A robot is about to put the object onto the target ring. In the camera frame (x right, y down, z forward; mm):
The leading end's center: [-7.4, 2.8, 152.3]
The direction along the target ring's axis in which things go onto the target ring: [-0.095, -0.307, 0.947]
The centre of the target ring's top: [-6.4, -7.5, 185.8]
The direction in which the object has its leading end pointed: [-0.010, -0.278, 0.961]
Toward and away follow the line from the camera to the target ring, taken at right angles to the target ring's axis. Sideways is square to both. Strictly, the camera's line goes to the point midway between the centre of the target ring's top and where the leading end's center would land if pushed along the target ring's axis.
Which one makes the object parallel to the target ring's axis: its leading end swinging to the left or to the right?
Left
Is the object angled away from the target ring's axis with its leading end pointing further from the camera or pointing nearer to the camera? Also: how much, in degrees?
3 degrees further
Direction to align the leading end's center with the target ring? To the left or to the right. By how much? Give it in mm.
4.1 mm right
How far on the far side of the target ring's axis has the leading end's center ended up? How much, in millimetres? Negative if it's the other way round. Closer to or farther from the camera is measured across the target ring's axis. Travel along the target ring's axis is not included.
-1.3
